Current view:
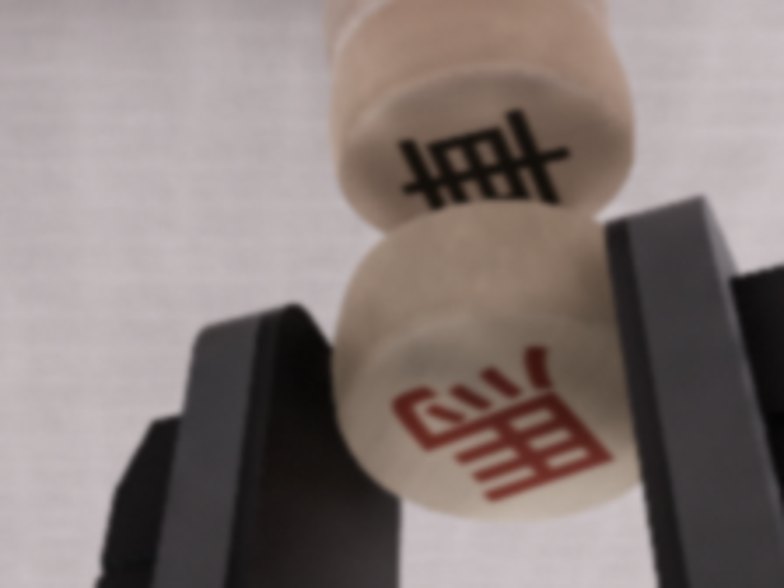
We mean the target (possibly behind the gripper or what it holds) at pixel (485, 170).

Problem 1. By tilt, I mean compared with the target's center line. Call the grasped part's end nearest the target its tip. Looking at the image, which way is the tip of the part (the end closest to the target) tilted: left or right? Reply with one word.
right
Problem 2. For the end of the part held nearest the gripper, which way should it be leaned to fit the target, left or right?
right
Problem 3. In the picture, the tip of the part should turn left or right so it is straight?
left
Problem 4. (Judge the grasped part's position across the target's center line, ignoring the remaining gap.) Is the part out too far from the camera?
Yes
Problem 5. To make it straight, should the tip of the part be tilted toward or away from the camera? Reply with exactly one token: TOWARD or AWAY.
TOWARD
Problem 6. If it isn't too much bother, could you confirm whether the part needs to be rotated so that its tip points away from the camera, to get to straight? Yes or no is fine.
No
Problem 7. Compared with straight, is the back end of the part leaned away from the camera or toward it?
Toward the camera
